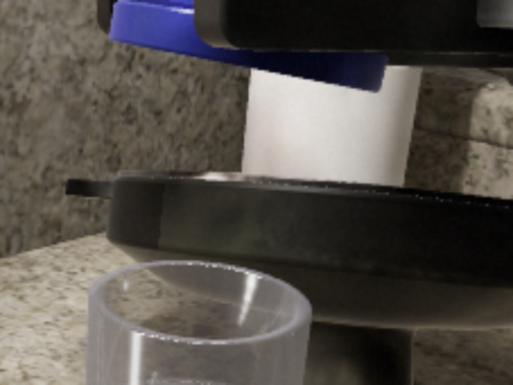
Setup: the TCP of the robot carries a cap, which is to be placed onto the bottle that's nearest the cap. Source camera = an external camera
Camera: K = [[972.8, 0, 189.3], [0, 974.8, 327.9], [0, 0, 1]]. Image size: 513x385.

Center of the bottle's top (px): (200, 299)
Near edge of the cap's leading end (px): (248, 68)
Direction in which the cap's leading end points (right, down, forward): [-0.18, 0.95, 0.26]
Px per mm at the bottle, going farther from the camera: 3.3
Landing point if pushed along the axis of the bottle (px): (225, 270)

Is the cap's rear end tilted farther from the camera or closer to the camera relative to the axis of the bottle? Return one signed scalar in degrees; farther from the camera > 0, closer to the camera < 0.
8

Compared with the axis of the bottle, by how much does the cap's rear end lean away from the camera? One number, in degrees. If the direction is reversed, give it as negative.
8

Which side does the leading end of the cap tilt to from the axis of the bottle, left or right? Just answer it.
Left

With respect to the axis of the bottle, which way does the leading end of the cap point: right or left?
Left

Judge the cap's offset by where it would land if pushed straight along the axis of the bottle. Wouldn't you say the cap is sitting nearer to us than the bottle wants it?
No

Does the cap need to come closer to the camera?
Yes.
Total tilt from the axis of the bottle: 10°
